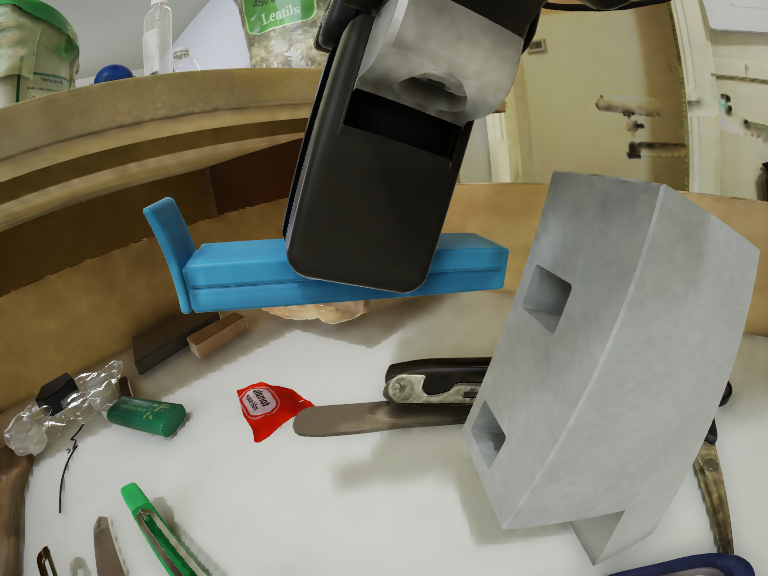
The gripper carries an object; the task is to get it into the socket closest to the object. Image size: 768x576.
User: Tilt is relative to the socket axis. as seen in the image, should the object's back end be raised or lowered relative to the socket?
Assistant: it should be raised.
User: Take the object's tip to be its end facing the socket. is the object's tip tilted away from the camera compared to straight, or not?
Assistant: yes
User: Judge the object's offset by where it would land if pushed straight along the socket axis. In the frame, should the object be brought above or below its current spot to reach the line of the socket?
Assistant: Below
